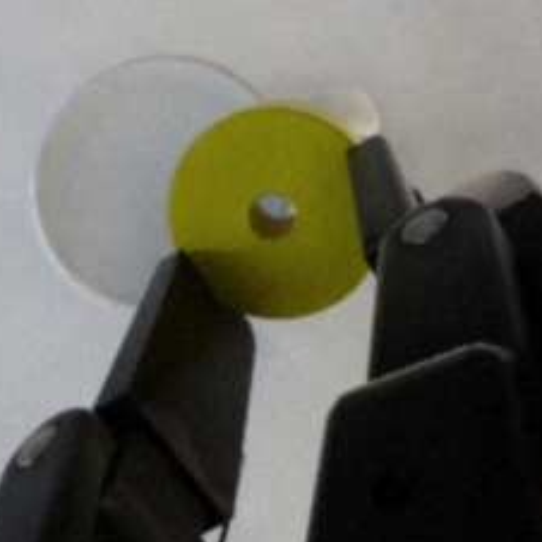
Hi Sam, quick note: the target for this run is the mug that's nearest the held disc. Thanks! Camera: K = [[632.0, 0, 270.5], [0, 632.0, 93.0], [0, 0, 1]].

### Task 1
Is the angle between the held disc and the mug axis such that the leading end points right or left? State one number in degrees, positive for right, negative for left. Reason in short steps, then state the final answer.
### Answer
Leading end at (279, 197)
10 mm back along its center line: (273, 215)
If it were straight, that would be at (283, 189)
The difference has a component of 9.1 px left
At about 6.02 px/mm, that's 9.1 / 6.02 = 1.5 mm
Its rear end leans asin(1.5 / 10) = 9° that way, so its leading end points right
Final answer: 9
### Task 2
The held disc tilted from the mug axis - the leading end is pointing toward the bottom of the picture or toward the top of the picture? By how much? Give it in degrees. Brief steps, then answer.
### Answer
Leading end at (279, 197)
10 mm back along its center line: (273, 215)
If it were straight, that would be at (283, 189)
The difference has a component of 24.6 px toward the bottom of the picture
At about 6.08 px/mm, that's 24.6 / 6.08 = 4.0 mm
Its rear end leans asin(4.0 / 10) = 24° that way, so its leading end points toward the top of the picture
Final answer: Up, 24 deg
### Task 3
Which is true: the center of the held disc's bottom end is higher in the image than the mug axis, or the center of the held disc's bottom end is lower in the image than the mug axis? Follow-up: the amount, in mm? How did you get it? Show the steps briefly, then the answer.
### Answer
Leading end at (279, 197), mug at (163, 178)
Gap along the axis ≈ 37.9 mm
Pushed straight on, it lands at (271, 217)
Its miss has a component of 38.9 px toward the bottom of the picture
Scale that way ≈ 4.19 px/mm
Offset = 38.9 / 4.19 = 9.3 mm
Final answer: Lower, 9.3 mm
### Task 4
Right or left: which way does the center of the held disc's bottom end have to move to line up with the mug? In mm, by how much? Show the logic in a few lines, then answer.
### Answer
Leading end at (279, 197), mug at (163, 178)
Gap along the axis ≈ 37.9 mm
Pushed straight on, it lands at (271, 217)
Its miss has a component of 109.1 px right
Scale that way ≈ 4.18 px/mm
Offset = 109.1 / 4.18 = 26.1 mm
Final answer: Left, 26.1 mm
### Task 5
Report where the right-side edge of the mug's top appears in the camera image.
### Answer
(272, 178)
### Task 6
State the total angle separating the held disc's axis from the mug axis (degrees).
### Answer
26 deg
